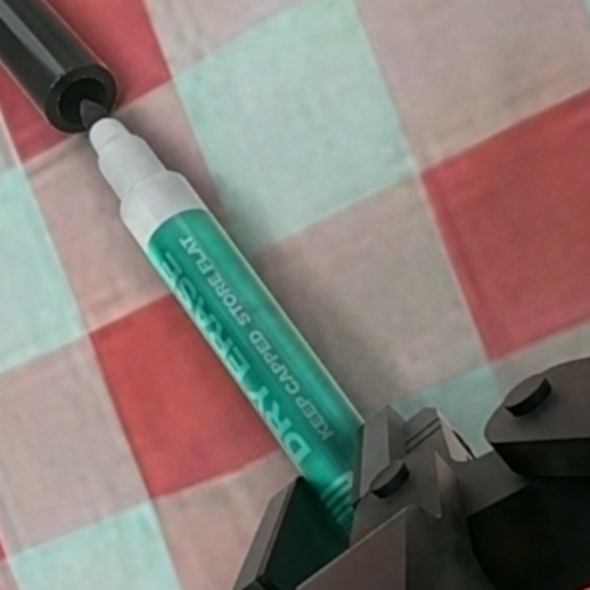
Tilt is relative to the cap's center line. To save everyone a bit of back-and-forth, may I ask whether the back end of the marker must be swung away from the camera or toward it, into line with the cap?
Away

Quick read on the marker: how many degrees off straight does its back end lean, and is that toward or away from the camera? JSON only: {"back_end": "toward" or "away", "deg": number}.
{"back_end": "toward", "deg": 4}

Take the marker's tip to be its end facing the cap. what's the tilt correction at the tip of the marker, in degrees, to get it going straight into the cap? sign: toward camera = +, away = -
+4°

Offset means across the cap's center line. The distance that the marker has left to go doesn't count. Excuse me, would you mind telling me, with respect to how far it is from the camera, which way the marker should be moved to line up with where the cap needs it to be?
Farther from the camera

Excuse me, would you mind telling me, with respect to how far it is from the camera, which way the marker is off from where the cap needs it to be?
Too near the camera

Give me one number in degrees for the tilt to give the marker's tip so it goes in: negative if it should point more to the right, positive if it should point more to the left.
+4°

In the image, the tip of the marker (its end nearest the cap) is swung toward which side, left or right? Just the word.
right

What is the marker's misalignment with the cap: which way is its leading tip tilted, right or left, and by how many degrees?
Right, 4 degrees
